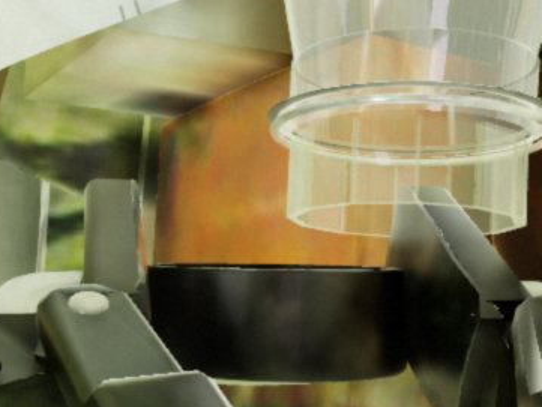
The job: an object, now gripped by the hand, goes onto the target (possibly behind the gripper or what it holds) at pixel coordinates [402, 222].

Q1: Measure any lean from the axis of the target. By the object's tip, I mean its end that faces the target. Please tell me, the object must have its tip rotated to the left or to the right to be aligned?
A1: To the right.

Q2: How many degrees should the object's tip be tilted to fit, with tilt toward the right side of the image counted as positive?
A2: 2.7°

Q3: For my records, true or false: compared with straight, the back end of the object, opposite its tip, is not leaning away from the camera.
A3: False

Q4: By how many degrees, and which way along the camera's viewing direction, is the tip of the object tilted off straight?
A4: 8.7° toward the camera

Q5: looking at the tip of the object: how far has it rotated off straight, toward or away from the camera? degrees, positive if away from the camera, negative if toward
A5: -8.7°

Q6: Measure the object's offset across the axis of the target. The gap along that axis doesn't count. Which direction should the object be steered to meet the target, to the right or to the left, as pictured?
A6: It should be steered to the right.

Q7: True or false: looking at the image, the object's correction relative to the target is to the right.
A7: True
